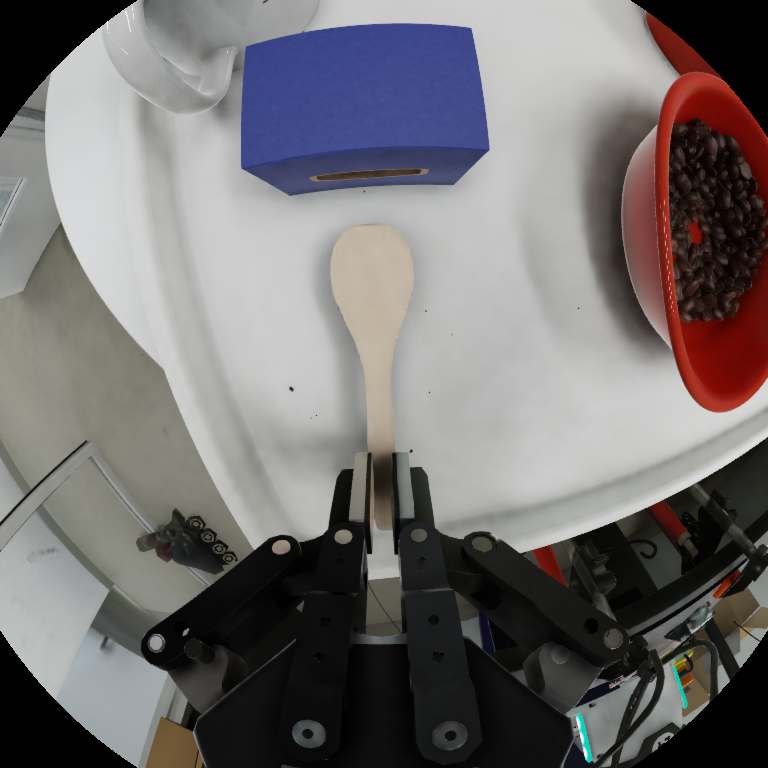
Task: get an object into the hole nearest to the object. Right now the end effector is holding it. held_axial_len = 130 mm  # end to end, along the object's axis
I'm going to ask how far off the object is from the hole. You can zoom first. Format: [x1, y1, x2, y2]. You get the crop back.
[150, 100, 590, 540]
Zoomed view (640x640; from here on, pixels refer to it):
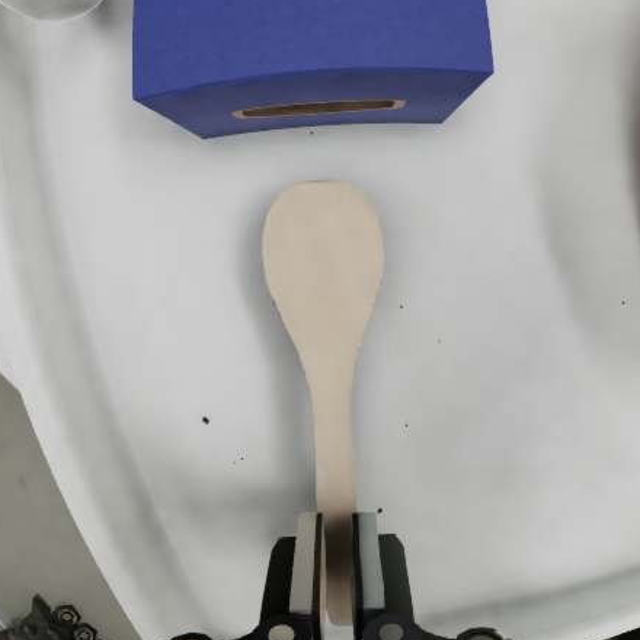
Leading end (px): (319, 180)
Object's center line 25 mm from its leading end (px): (324, 278)
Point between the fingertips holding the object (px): (339, 535)
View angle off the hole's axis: 75 deg
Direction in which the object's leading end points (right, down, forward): [-0.05, -0.96, -0.27]

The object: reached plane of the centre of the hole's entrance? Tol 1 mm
No
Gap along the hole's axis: 17.7 mm
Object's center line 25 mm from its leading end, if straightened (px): (325, 278)
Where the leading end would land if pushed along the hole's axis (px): (315, 113)

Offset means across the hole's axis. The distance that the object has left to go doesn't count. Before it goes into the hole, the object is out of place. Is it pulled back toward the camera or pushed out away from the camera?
Pushed out

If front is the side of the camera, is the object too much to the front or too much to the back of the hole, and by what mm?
Too much to the back, 4.6 mm.

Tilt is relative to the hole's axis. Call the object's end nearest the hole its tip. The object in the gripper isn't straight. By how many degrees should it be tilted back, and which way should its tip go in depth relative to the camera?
7°, tip toward the camera
